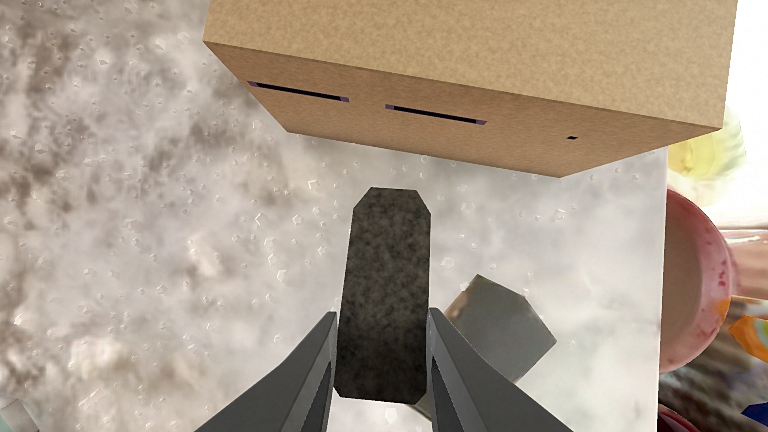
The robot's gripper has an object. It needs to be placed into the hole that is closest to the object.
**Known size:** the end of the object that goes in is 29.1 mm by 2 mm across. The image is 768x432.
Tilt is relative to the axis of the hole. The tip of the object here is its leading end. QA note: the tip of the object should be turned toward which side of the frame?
Right

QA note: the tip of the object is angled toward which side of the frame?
Left

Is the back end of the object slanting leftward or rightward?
It slants rightward.

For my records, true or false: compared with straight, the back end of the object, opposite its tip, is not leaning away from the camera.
True

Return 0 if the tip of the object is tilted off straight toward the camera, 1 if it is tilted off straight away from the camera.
1

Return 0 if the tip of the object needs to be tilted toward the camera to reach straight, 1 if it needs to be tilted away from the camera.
0

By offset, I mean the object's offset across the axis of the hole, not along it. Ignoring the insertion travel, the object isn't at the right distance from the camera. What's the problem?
It's too close to the camera.

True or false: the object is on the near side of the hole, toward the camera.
True

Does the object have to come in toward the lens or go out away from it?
out

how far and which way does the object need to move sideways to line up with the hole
10.5 mm right

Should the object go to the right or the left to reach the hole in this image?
The right
